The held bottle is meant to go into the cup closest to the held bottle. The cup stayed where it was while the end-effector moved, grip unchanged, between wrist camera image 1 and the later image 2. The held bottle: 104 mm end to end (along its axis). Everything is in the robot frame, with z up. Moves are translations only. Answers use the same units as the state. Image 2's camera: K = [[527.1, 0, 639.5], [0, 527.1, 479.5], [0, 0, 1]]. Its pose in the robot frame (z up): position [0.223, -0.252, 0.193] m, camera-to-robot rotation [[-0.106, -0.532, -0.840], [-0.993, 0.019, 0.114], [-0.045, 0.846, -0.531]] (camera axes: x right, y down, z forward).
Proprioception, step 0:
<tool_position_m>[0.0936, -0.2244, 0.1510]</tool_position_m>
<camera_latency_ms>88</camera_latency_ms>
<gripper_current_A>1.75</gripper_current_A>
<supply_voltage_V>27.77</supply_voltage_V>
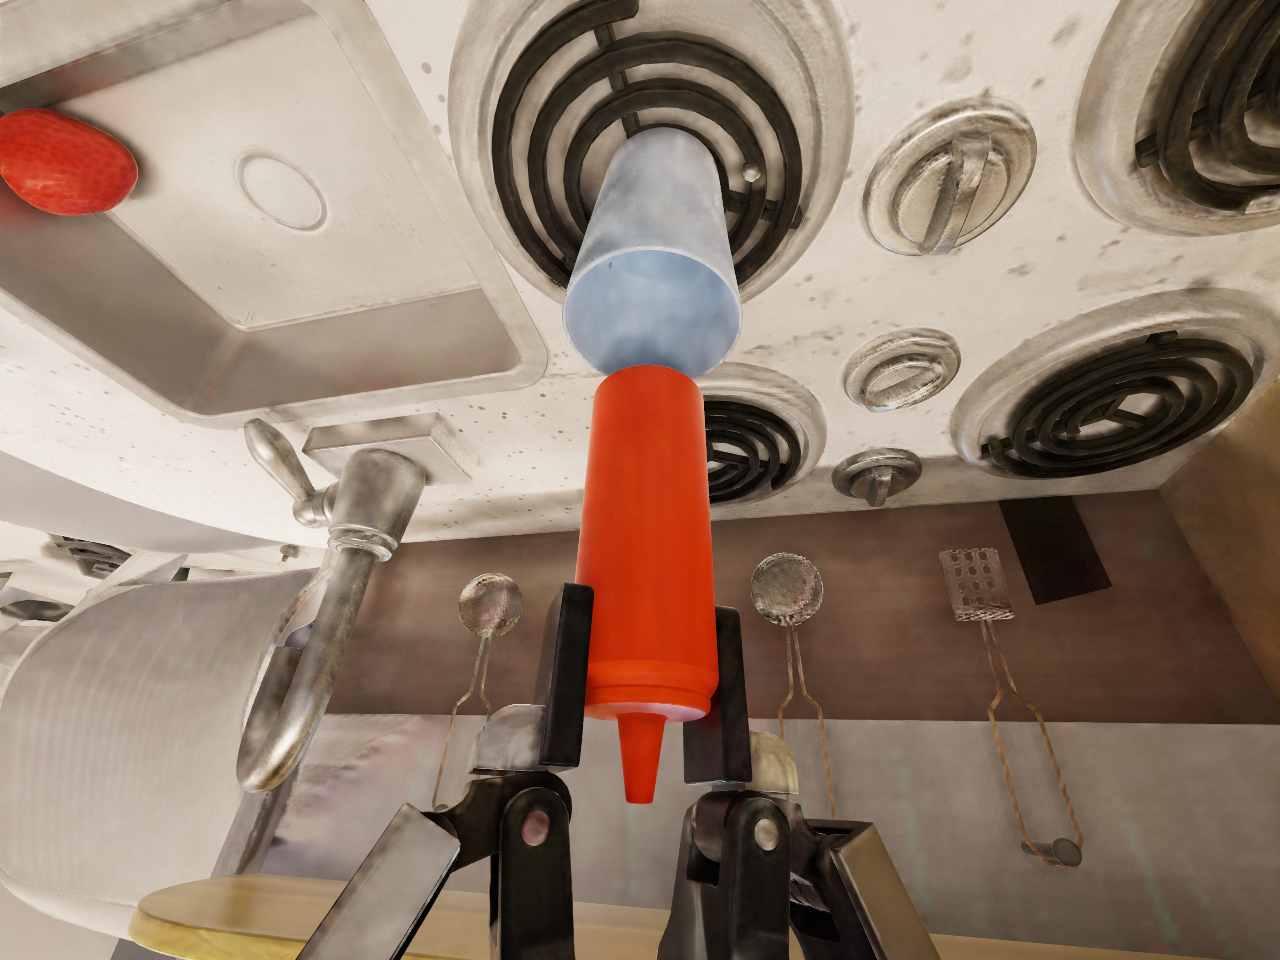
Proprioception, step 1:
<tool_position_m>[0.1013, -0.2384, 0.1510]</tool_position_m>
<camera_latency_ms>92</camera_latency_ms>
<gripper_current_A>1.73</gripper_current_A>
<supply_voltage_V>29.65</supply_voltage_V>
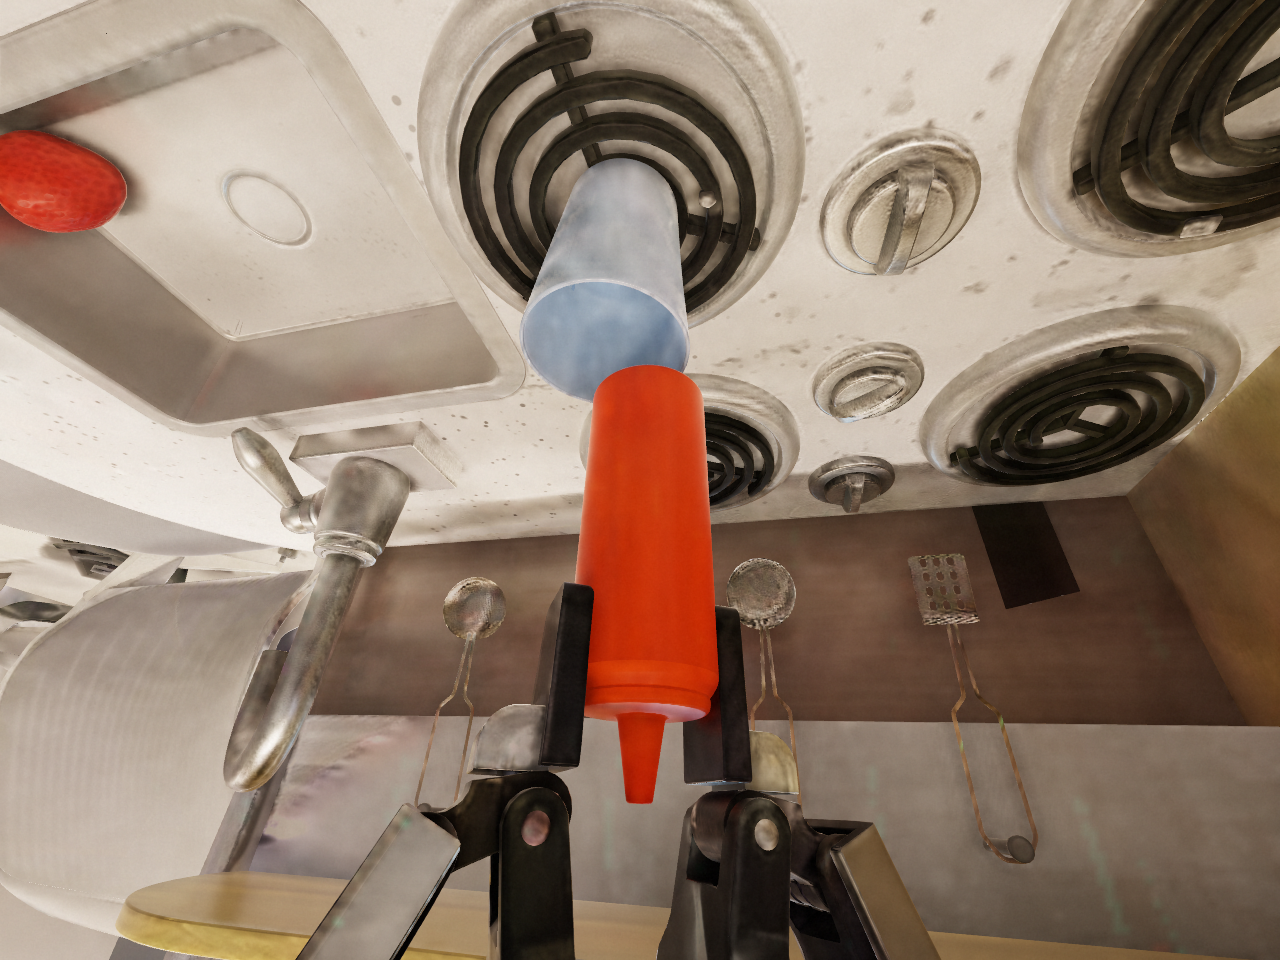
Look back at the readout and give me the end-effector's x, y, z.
[0.1013, -0.2384, 0.1510]
